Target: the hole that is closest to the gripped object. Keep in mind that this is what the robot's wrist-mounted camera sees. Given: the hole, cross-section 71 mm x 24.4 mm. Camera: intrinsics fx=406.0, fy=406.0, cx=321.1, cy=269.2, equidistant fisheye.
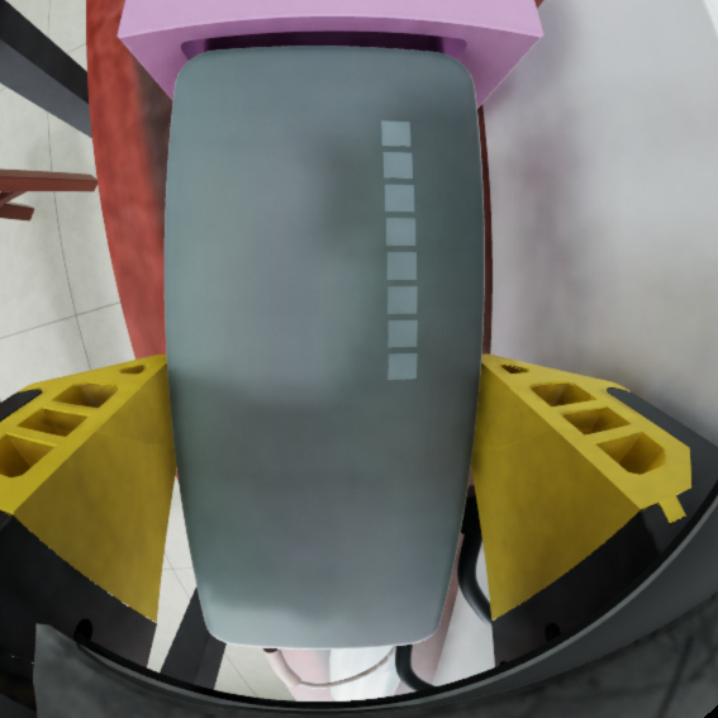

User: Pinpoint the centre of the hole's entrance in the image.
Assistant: (324, 56)
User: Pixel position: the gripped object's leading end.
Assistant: (324, 64)
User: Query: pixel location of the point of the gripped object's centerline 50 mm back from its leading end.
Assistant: (324, 263)
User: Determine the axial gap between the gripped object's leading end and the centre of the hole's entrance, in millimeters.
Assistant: 3.5 mm
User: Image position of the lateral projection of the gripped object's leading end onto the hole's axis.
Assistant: (324, 67)
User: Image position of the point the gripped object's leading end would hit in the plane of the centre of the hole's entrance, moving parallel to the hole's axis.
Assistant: (324, 53)
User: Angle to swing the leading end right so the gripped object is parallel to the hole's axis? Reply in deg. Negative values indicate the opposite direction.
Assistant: -0.7
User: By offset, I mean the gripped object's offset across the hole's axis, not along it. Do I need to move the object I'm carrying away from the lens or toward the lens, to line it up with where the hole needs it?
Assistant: I need to move it away from the lens.
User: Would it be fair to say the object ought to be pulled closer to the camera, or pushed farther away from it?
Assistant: pushed
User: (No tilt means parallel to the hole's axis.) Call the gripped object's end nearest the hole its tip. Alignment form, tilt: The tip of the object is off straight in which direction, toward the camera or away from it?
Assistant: The tip is off straight by 1.6° toward the camera.
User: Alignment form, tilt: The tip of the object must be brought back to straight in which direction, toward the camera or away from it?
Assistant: The tip must be brought back 1.6° away from the camera.
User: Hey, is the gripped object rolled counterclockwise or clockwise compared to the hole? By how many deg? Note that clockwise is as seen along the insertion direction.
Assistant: Clockwise, 0.7 deg
